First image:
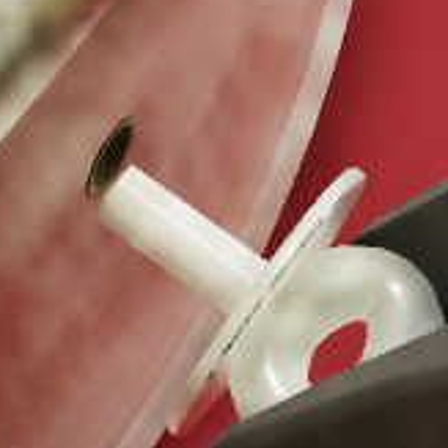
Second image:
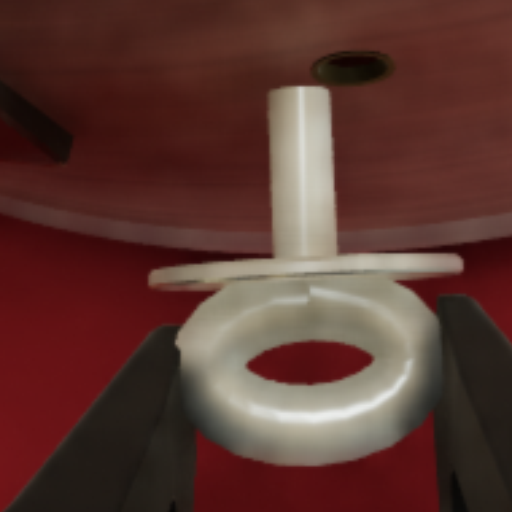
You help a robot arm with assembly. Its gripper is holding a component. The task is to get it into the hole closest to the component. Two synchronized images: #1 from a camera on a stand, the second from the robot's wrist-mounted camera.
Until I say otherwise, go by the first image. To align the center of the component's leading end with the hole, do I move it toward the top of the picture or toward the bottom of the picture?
Up

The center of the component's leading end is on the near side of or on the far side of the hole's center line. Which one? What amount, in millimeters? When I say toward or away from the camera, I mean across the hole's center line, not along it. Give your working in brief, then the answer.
The first image: leading end at (113, 192), hole at (113, 159)
The second image: leading end at (298, 92), hole at (353, 71)
Let g be the gap along the axis, d the offset away from the first image's camera, and s the offset downward in the first image
s ≈ 2.5 mm
In the first image it looks 1.3 mm out along the axis: 0.97 g + 0.26 d = 1.3
In the second image it looks -5.1 mm across the axis (right is positive): 0.61 d - 0.79 s = -5.1
Solving: g = 2.7 mm, d = -5.1 mm
Answer: Near side, 5.1 mm

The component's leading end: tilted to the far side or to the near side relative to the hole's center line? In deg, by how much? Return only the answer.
Near side, 9°

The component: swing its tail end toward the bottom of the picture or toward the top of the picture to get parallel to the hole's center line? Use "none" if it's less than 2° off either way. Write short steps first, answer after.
Leading end at (113, 192)
20 mm back along its center line: (305, 329)
If it were straight, that would be at (317, 299)
The difference has a component of 32.5 px toward the bottom of the picture
At about 11.91 px/mm, that's 32.5 / 11.91 = 2.7 mm
Its tail end leans asin(2.7 / 20) = 8° that way, so its leading end points toward the top of the picture
Answer: Up
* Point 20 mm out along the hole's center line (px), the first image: (315, 265)
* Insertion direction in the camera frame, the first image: [-0.86, -0.45, 0.24]
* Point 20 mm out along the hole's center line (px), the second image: (368, 285)
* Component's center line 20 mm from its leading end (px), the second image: (308, 321)
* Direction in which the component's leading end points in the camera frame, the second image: [-0.05, -0.96, 0.27]
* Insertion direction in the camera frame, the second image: [-0.06, -0.88, 0.46]
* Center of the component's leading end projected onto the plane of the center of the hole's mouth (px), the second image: (297, 64)
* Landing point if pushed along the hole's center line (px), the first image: (85, 177)

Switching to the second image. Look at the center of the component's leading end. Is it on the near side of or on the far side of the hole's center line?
Near side

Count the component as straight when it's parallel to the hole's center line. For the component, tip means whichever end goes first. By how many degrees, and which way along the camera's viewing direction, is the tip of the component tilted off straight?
12° toward the camera
